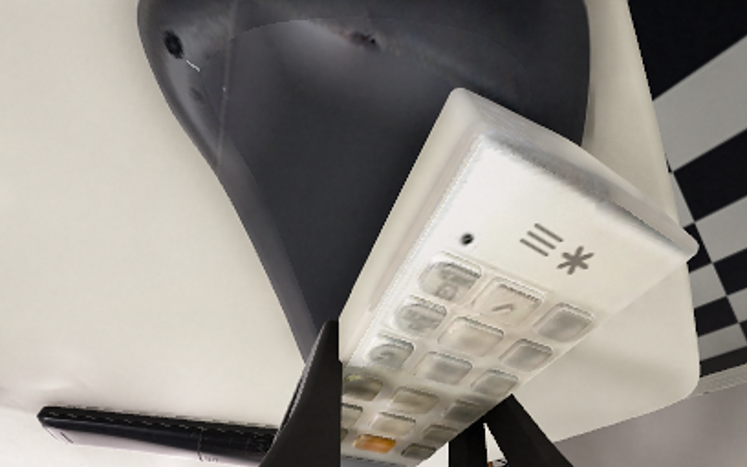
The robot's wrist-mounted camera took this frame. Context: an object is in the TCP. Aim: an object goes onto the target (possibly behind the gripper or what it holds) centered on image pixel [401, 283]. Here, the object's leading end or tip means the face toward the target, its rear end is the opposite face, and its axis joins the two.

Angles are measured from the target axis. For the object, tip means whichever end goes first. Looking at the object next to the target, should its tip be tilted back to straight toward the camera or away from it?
Its tip should be tilted back toward the camera.

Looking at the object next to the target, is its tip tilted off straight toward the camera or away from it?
Its tip is tilted off away from the camera.

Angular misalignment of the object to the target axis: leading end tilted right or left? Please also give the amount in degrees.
Left, 1.3 degrees

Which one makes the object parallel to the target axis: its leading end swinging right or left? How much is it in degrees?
Right, 1.3 degrees

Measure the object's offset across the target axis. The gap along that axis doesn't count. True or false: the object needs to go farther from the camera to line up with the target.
False

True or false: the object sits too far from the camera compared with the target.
True
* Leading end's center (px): (401, 351)
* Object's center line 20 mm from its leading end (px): (404, 412)
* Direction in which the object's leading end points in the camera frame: [-0.02, -0.69, 0.73]
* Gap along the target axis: 5.9 mm
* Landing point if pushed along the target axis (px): (401, 335)
